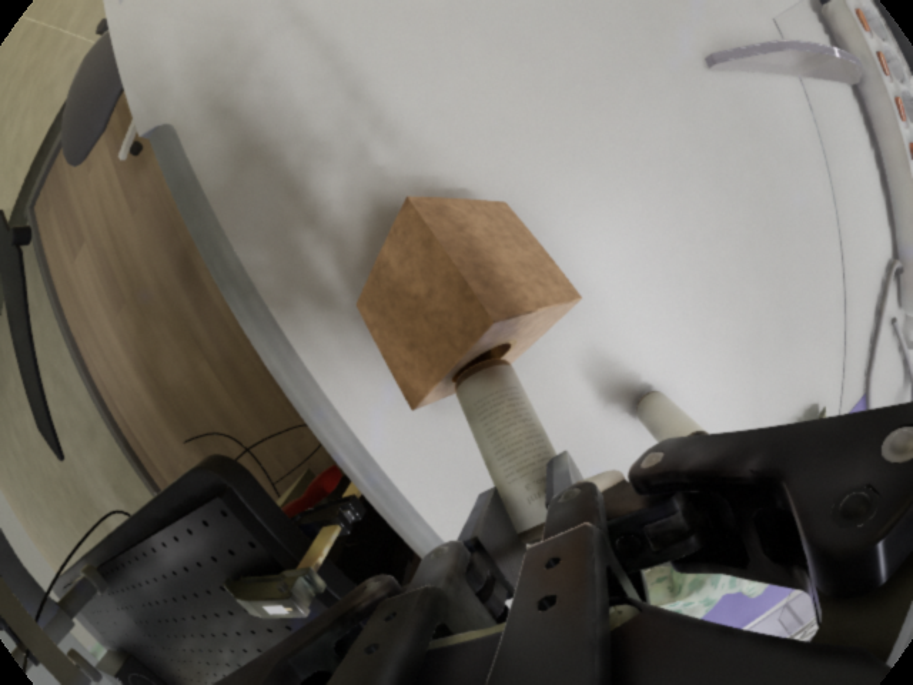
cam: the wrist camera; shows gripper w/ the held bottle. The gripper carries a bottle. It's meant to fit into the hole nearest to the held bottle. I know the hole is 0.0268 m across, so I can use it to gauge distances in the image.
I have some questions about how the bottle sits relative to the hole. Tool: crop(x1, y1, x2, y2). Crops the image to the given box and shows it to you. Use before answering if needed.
crop(370, 300, 640, 570)
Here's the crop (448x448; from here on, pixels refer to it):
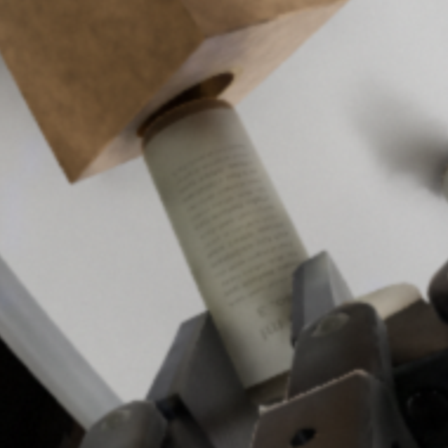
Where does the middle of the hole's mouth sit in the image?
[186, 105]
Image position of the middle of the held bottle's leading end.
[185, 125]
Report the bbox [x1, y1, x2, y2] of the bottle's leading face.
[138, 94, 231, 152]
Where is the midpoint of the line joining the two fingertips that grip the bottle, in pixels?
[278, 327]
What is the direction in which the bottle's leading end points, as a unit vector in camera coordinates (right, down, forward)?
[-0.35, -0.78, 0.51]
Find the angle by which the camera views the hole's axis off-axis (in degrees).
78°
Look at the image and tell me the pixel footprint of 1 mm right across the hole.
4.3
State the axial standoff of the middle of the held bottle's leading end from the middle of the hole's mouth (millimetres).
4 mm
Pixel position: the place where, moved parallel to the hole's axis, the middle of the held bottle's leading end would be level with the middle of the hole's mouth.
[176, 110]
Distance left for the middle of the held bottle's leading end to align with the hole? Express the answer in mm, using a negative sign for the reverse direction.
-2
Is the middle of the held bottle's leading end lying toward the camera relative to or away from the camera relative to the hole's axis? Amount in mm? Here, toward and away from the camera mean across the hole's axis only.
Hard to tell from this view: somewhere between 3 mm toward and 9 mm away. I'd look again from closer, or from another side.
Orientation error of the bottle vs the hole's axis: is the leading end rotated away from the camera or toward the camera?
away
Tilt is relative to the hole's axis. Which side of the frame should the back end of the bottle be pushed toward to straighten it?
Right
